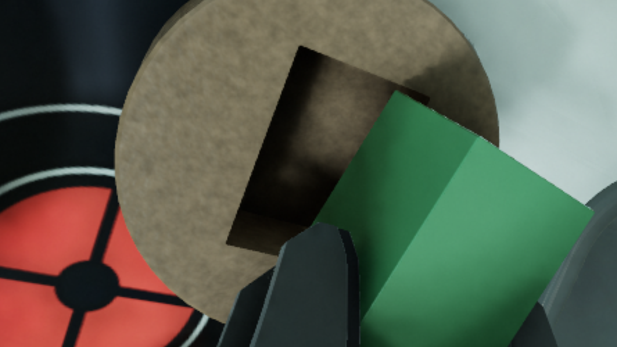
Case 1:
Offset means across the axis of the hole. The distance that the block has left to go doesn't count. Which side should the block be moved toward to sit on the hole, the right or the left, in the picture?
left
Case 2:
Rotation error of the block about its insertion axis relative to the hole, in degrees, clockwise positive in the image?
+10.6
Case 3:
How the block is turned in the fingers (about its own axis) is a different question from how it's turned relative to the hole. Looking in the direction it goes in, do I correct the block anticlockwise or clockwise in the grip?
anticlockwise
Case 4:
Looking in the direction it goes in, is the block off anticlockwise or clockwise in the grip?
clockwise
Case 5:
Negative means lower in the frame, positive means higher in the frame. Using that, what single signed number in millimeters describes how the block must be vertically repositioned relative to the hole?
+8 mm
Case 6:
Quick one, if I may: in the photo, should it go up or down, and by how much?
Up, 8 mm
